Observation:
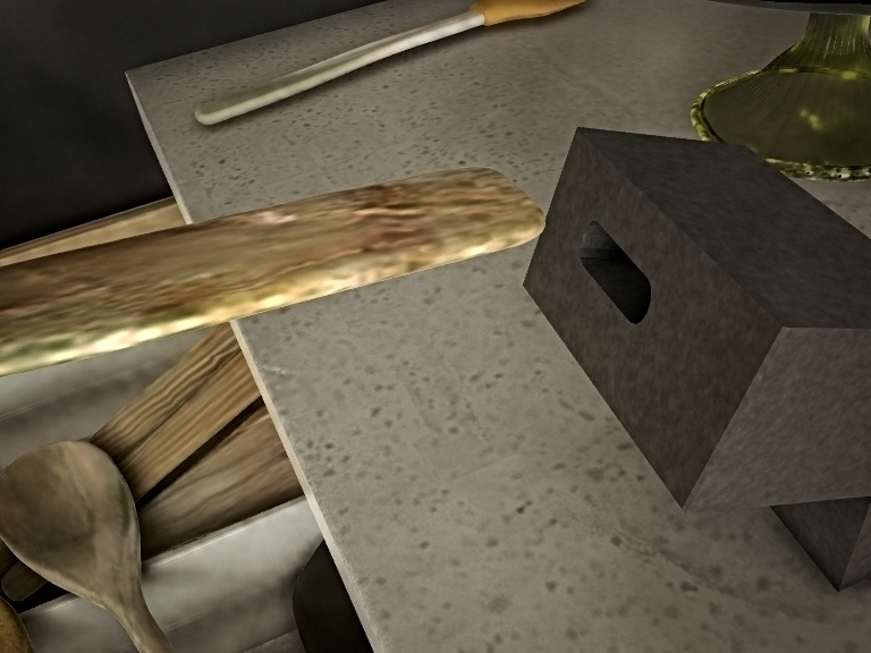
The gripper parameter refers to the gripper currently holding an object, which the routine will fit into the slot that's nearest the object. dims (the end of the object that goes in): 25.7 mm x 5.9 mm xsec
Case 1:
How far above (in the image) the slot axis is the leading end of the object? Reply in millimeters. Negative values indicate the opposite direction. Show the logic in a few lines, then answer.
Leading end at [523, 196], slot at [613, 271]
Gap along the axis ≈ 30.9 mm
Pushed straight in, it lands at [652, 205]
Its miss has a component of 67.5 px toward the top of the picture
Scale that way ≈ 4.6 px/mm
Offset = 67.5 / 4.6 = 14.7 mm
Answer: 14.7

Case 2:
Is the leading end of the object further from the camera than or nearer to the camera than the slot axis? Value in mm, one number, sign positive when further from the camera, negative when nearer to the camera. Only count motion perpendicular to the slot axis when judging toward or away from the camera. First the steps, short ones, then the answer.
Leading end at [523, 196], slot at [613, 271]
Gap along the axis ≈ 30.9 mm
Pushed straight in, it lands at [652, 205]
Its miss has a component of 33.9 px nearer to the camera
Scale that way ≈ 2.73 px/mm
Offset = 33.9 / 2.73 = 12.4 mm
Answer: -12.4

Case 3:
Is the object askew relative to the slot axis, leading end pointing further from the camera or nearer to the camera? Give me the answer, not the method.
Further

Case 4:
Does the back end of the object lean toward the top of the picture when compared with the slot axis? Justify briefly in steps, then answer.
Leading end at [523, 196]
50 mm back along its center line: [285, 255]
If it were straight, that would be at [272, 178]
The difference has a component of 77.0 px toward the bottom of the picture
At about 5.78 px/mm, that's 77.0 / 5.78 = 13.3 mm
Its back end leans asin(13.3 / 50) = 15° that way, so its leading end points toward the top of the picture
Answer: No
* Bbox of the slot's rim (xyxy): [580, 221, 650, 322]
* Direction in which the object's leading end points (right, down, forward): [0.87, -0.27, 0.42]
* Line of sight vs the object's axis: 58 deg
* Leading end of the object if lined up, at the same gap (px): [491, 266]
